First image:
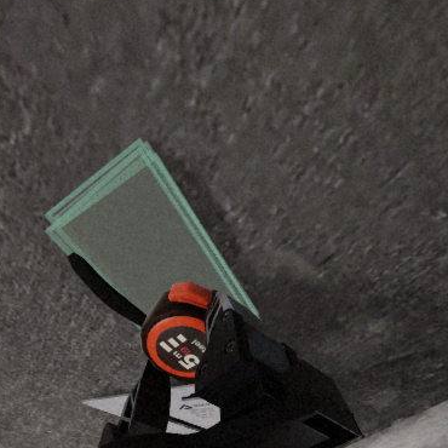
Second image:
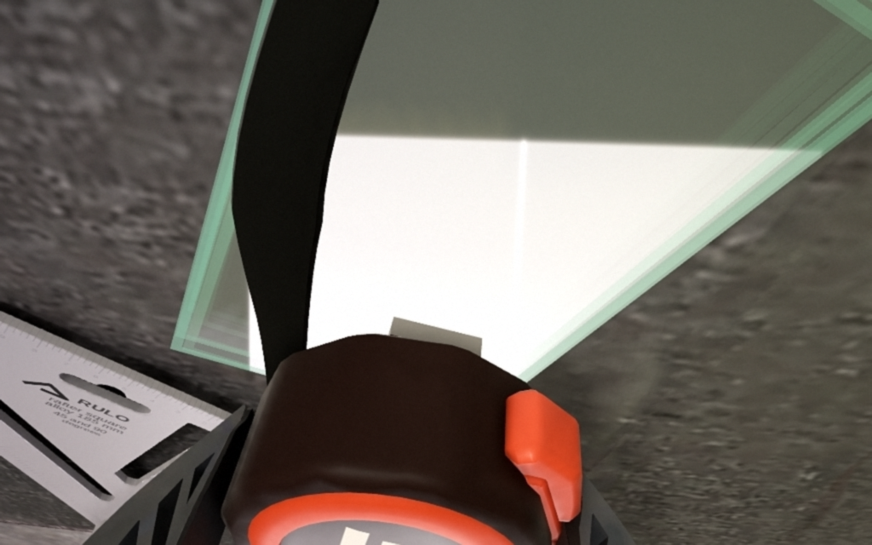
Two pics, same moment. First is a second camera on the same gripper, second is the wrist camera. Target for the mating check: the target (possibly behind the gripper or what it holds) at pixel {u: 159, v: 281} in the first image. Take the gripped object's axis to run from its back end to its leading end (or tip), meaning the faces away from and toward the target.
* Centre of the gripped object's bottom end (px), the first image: (152, 305)
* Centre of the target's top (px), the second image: (437, 242)
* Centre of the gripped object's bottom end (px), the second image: (360, 297)
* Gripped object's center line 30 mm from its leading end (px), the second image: (323, 435)
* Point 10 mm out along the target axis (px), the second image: (432, 281)
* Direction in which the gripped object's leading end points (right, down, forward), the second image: [0.10, -0.70, 0.71]
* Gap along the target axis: 13.3 mm
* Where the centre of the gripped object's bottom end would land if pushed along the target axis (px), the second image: (371, 244)
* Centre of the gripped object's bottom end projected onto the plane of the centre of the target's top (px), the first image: (154, 295)
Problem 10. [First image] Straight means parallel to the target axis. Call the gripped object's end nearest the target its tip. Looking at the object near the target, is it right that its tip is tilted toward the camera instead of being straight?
No
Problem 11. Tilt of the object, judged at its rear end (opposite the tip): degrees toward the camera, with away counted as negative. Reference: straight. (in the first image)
2°
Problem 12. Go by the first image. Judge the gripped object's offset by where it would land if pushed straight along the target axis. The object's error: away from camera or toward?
Away from the camera.
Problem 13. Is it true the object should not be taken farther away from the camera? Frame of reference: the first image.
Yes
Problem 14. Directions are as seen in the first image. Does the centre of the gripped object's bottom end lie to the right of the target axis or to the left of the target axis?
Left
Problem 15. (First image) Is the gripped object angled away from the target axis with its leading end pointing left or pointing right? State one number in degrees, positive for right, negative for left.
7
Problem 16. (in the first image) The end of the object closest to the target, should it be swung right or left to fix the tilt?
It should be swung left.
